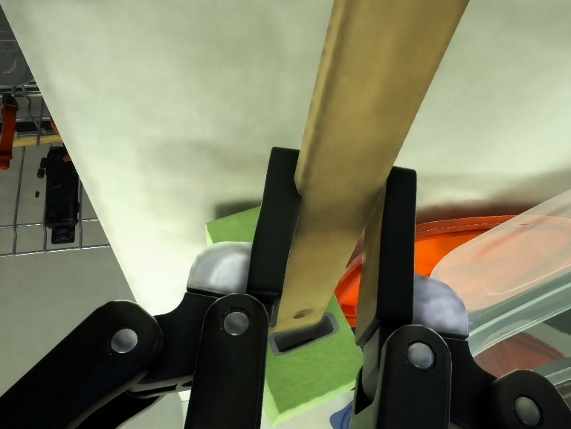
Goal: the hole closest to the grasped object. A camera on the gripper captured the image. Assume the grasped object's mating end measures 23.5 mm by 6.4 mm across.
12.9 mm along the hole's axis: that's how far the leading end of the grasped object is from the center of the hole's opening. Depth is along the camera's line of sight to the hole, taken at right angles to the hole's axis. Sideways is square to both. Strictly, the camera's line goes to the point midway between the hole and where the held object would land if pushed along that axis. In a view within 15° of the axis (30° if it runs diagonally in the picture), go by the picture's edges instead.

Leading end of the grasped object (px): x=289, y=322
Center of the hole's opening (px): x=303, y=333
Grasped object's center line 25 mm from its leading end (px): x=297, y=299
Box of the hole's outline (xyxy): [272, 313, 335, 354]
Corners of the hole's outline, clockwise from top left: x=272, y=335, x=326, y=313, x=335, y=331, x=280, y=354
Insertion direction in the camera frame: [-0.10, 0.49, 0.87]
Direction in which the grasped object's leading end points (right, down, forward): [-0.10, 0.51, 0.85]
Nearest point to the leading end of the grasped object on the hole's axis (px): x=308, y=324
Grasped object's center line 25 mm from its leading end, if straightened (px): x=297, y=301
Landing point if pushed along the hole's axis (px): x=285, y=331
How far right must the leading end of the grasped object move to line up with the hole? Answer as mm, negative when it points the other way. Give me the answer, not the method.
+7
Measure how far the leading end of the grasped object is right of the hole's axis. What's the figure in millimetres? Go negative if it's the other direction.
-7
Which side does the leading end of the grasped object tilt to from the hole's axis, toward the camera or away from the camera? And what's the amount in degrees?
1° toward
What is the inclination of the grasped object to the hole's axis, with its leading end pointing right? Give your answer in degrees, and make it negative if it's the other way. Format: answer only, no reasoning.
+1
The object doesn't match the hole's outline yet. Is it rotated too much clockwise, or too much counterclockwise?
It's rotated too much clockwise.
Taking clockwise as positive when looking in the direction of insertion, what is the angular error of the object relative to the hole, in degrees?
12°
